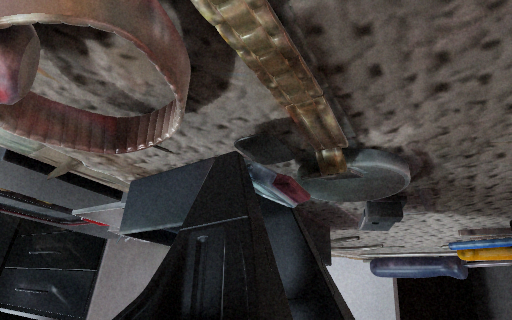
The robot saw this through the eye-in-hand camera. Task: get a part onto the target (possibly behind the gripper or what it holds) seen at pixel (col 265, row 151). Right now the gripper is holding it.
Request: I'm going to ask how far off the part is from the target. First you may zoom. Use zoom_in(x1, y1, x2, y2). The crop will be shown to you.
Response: zoom_in(200, 100, 360, 260)
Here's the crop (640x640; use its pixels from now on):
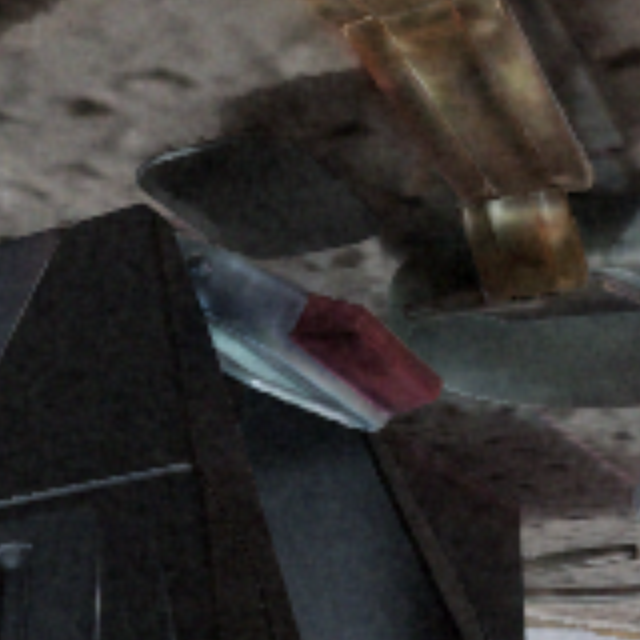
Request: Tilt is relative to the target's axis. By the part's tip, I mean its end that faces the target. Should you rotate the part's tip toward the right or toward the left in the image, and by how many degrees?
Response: Toward the left, 24°
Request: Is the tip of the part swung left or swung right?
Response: It's swung right.
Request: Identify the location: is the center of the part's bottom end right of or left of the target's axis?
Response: right
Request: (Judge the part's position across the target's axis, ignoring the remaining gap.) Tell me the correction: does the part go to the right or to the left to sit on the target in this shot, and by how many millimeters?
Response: To the left, 0.7 millimeters
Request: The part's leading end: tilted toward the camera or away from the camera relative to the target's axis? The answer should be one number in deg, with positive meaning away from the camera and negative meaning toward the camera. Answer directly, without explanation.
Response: -12
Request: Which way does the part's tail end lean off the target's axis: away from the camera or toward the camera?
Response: away
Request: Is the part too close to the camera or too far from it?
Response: Too close
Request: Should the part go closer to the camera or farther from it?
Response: Farther
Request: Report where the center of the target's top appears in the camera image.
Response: (262, 205)
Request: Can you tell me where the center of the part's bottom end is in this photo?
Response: (265, 295)
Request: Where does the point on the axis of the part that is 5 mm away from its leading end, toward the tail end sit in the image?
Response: (245, 336)
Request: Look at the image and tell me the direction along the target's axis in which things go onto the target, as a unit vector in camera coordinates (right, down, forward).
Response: [0.05, -0.90, 0.42]
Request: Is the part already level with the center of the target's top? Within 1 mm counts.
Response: no
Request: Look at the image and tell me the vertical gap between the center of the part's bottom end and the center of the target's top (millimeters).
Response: 14.8 mm
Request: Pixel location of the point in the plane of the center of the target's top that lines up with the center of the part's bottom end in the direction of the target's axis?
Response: (270, 176)
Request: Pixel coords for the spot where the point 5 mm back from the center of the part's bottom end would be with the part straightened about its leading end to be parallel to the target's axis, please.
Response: (263, 338)
